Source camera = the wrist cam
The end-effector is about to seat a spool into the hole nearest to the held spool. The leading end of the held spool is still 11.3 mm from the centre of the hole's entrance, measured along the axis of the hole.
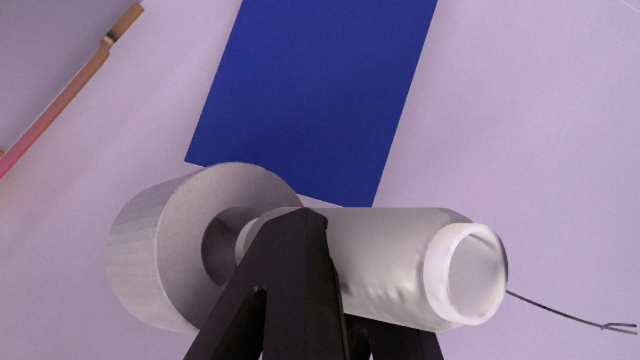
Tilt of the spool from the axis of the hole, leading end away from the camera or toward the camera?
Toward

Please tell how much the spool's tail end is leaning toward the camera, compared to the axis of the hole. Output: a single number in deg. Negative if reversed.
-2
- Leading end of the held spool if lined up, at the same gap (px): (265, 247)
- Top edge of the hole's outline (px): (239, 206)
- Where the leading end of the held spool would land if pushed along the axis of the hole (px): (240, 251)
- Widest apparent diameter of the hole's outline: 88 px
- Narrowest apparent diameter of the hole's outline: 78 px

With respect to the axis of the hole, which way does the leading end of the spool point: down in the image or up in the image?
Up

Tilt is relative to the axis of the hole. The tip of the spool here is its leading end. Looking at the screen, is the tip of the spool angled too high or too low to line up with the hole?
Too high
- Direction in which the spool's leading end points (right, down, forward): [-0.59, 0.03, 0.81]
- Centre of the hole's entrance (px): (241, 249)
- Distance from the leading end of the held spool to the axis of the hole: 0.6 mm
